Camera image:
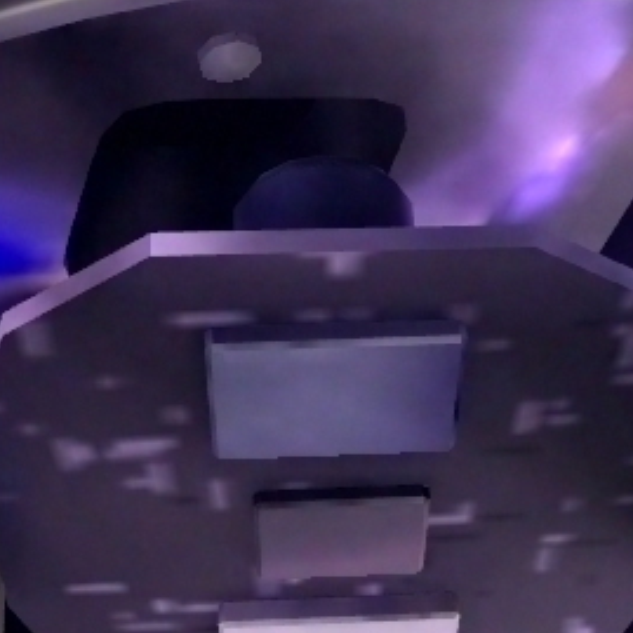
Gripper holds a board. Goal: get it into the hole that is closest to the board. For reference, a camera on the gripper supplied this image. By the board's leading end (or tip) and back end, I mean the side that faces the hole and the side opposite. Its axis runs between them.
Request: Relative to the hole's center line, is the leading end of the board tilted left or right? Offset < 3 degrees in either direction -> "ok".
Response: right
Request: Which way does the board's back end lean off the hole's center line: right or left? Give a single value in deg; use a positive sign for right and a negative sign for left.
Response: -11
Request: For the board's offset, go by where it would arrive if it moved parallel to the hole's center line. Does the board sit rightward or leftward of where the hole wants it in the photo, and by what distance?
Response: Rightward, 5.7 mm
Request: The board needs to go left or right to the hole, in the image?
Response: Left
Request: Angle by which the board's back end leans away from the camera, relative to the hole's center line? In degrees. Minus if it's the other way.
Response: -2
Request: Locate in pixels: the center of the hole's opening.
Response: [233, 196]
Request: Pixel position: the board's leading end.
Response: [322, 199]
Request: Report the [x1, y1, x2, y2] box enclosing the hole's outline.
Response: [51, 95, 425, 293]
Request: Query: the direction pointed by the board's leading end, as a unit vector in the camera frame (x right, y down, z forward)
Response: [-0.05, -0.81, 0.58]
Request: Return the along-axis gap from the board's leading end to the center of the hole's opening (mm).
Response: 1.8
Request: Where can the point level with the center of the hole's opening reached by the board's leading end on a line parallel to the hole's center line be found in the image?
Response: [315, 177]
